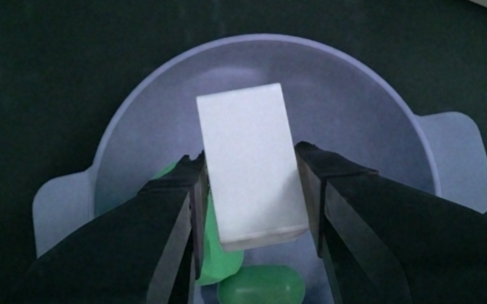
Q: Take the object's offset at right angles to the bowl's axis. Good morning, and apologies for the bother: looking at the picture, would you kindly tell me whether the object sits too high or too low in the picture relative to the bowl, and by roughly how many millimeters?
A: Too low, by 1 mm
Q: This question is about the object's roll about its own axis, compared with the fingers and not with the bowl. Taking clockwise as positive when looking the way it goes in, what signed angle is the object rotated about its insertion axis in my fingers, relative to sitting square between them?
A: -7°
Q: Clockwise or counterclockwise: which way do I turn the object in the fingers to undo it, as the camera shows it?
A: clockwise
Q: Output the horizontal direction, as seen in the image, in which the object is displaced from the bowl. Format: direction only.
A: left
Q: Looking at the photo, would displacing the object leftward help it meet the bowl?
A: No
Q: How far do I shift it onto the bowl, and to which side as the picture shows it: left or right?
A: 6 mm to the right
